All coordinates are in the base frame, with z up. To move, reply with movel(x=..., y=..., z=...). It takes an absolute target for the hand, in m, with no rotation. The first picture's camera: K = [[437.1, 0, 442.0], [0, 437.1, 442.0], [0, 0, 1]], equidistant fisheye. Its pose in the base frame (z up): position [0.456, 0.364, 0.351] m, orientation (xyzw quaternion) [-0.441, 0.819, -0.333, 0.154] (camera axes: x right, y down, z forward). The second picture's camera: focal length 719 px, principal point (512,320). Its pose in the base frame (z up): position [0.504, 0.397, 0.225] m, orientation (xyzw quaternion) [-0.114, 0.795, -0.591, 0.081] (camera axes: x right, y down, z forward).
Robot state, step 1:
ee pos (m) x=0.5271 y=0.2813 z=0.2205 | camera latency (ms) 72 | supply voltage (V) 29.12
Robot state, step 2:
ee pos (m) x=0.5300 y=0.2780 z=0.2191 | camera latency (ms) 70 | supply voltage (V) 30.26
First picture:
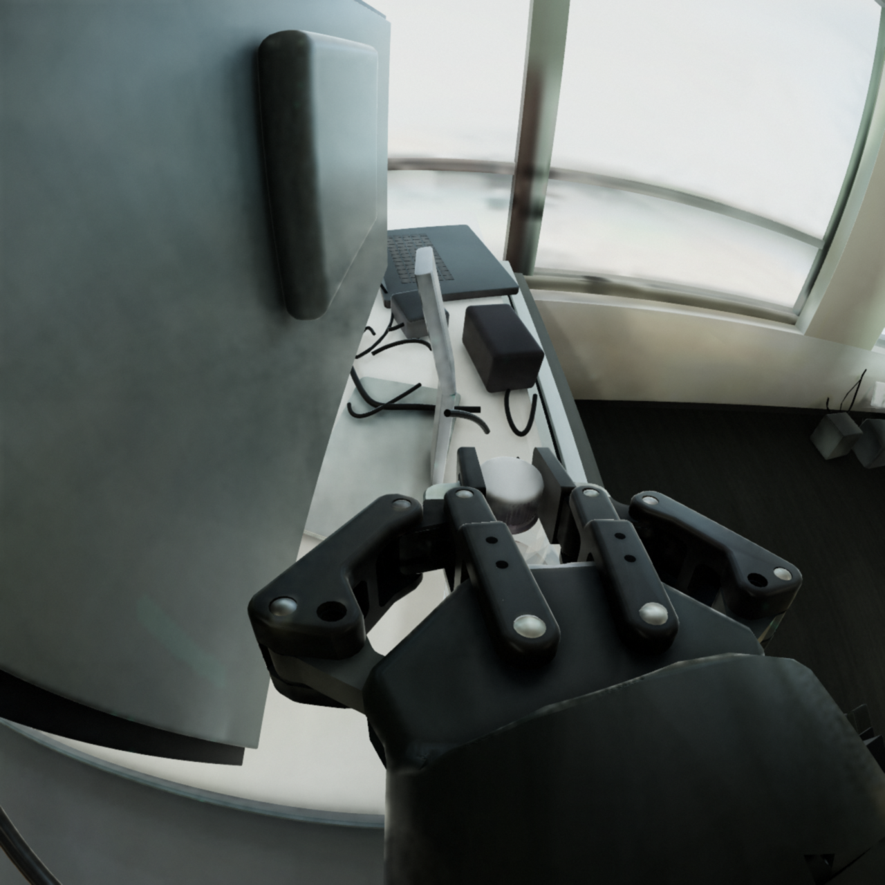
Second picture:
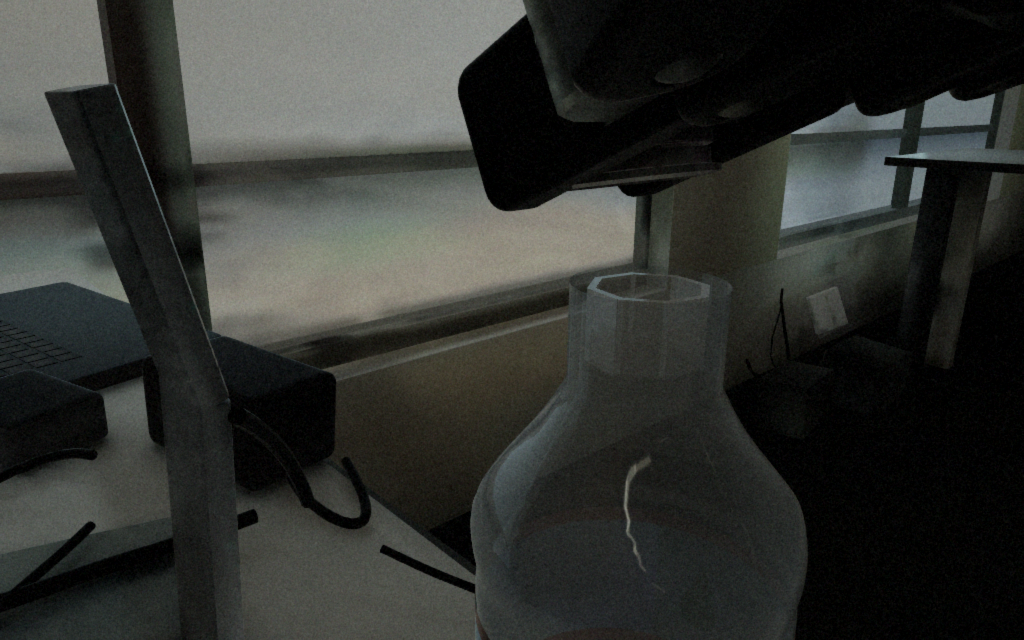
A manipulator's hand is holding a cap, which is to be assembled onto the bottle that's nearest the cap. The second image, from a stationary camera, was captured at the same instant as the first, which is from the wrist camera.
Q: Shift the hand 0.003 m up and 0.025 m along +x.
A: movel(x=0.5550, y=0.2780, z=0.2221)

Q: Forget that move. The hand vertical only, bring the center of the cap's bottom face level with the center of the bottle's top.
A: movel(x=0.5300, y=0.2780, z=0.2006)
